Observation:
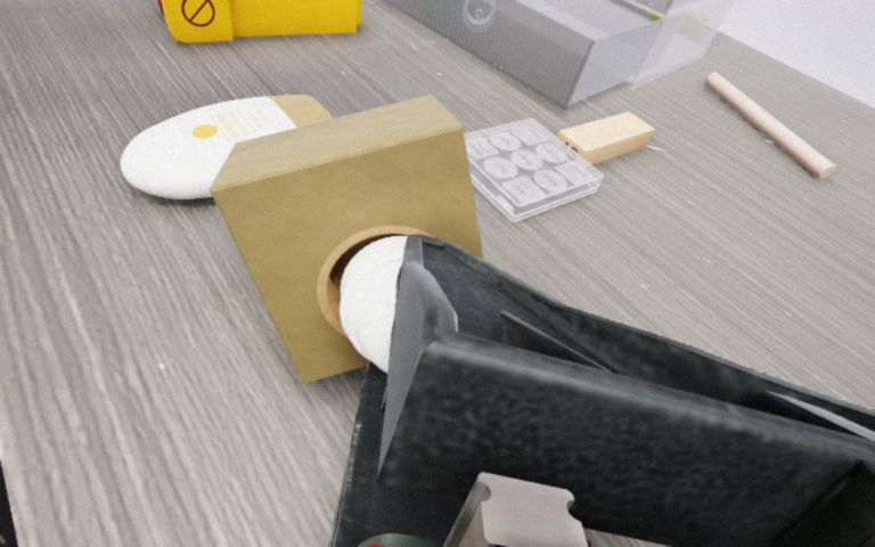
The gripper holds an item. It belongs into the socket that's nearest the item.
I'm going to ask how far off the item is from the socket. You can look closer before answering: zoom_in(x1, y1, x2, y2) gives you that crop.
zoom_in(290, 140, 520, 370)
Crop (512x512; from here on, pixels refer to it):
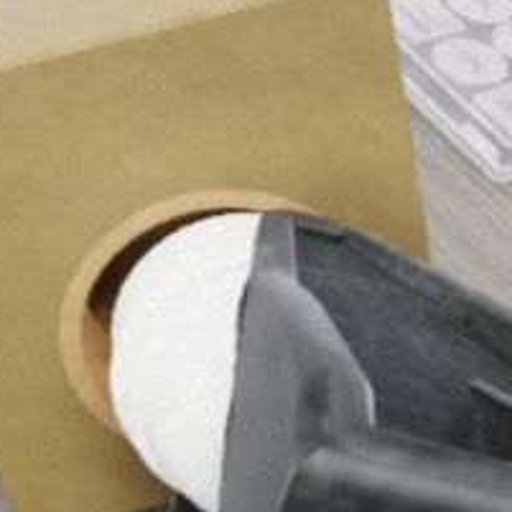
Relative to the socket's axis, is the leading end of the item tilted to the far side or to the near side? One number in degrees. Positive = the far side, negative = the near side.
0
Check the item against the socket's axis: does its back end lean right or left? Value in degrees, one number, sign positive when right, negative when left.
1
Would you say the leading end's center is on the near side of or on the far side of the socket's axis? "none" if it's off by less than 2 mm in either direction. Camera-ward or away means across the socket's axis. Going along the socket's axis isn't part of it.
none
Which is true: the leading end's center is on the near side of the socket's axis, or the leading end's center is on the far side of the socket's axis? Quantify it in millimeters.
Near side, 0.6 mm
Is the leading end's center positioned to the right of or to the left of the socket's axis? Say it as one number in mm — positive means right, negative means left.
2.6
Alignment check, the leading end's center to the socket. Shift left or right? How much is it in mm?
Left, 2.6 mm
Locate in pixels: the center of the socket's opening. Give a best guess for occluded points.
[222, 332]
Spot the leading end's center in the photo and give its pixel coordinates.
[240, 326]
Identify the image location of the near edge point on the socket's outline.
[192, 211]
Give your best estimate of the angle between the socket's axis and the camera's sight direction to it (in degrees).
33 degrees
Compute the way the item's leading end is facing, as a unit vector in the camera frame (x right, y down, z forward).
[-0.22, -0.49, 0.84]
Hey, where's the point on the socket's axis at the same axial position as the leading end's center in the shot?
[222, 334]
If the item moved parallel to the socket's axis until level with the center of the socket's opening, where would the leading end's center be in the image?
[239, 324]
